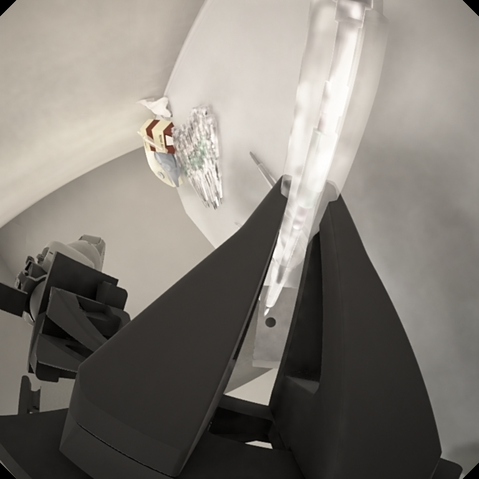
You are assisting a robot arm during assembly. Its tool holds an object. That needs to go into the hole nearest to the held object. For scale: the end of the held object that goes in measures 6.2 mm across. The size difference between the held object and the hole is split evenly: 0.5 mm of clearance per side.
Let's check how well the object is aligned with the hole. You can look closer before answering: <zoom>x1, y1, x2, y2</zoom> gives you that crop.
<zoom>220, 260, 320, 360</zoom>
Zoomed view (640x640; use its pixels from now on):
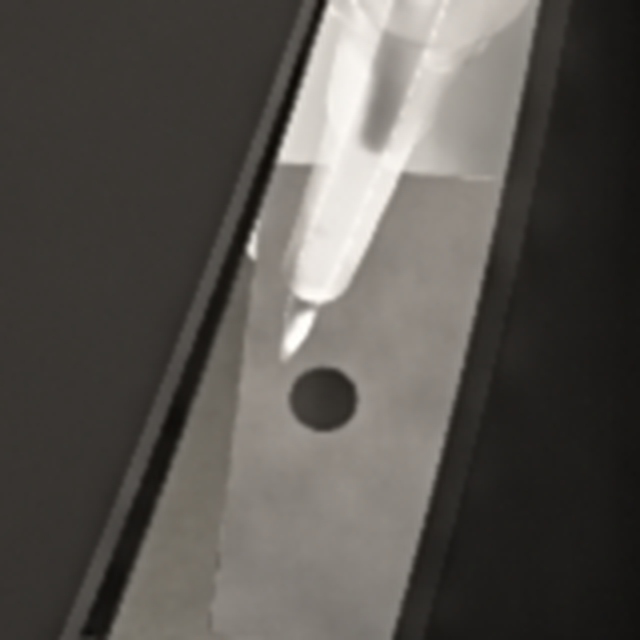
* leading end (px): (288, 341)
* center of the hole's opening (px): (323, 399)
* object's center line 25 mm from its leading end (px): (333, 228)
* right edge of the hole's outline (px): (358, 405)
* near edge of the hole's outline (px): (316, 431)
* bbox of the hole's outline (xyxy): [288, 366, 358, 432]
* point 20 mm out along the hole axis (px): (339, 341)
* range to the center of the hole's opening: 15.4 cm
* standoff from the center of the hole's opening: 15.2 mm
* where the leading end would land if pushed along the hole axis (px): (281, 385)
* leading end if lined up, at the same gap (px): (335, 356)

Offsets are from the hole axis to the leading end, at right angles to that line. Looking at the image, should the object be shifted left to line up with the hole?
No

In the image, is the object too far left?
Yes

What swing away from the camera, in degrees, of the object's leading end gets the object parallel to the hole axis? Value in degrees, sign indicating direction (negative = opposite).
5

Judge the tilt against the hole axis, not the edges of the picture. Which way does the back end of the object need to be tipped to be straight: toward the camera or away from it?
The back end needs to be tipped toward the camera.

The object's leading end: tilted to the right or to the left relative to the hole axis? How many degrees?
left, 5 deg

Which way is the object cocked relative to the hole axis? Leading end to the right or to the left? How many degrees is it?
left, 5 deg
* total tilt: 7 deg
